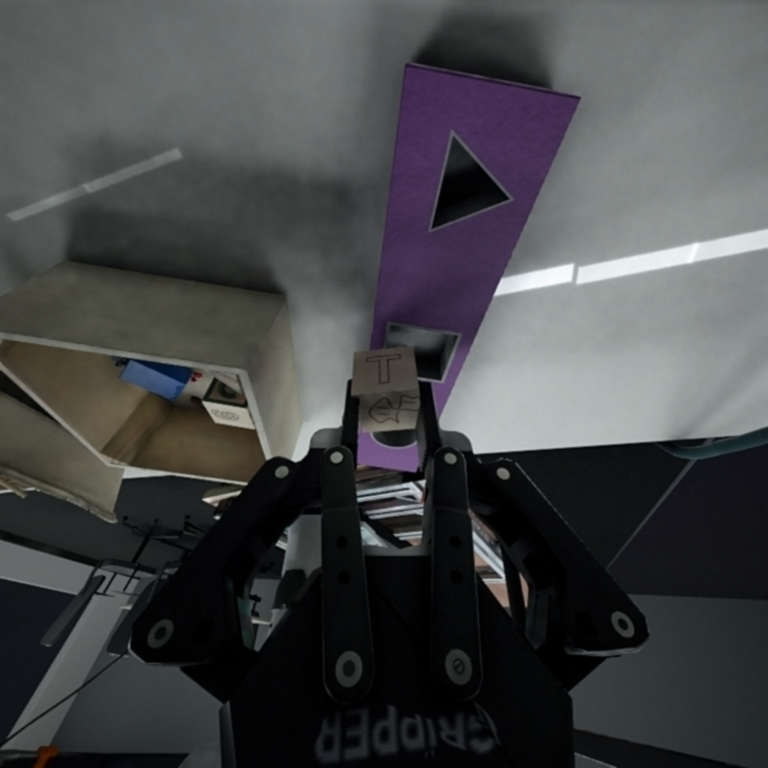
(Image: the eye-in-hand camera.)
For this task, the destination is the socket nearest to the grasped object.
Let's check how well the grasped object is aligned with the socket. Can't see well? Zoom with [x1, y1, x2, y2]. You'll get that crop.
[280, 200, 530, 450]
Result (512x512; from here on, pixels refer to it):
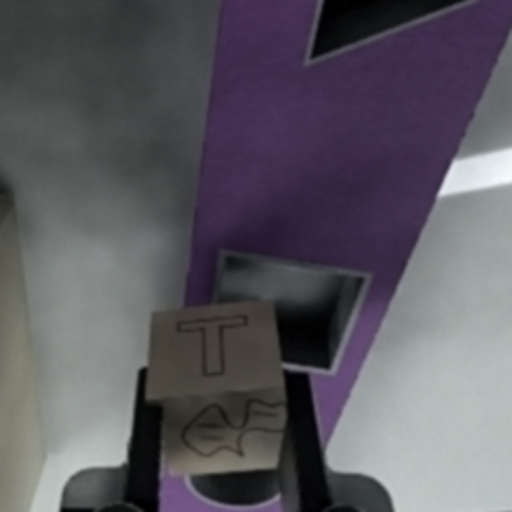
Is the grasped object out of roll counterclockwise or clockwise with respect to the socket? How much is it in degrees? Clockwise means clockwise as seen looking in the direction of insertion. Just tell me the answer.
14.8 deg counterclockwise
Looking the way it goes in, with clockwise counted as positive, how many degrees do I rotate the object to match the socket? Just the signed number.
+14.8
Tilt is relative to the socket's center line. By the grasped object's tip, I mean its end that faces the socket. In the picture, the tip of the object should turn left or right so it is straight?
right
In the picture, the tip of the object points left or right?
left
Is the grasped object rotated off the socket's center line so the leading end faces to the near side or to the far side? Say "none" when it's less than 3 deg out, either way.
none
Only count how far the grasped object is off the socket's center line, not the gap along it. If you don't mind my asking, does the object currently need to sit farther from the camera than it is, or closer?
closer
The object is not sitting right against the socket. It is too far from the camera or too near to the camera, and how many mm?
Too far from the camera, by 2.0 mm.
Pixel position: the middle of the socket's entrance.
(282, 317)
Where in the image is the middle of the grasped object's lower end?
(219, 347)
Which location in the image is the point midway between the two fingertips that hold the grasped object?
(222, 395)
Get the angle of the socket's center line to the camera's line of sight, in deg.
41.2
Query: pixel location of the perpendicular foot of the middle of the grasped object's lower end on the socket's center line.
(281, 345)
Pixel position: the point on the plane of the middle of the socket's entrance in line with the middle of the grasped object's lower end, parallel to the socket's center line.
(222, 319)
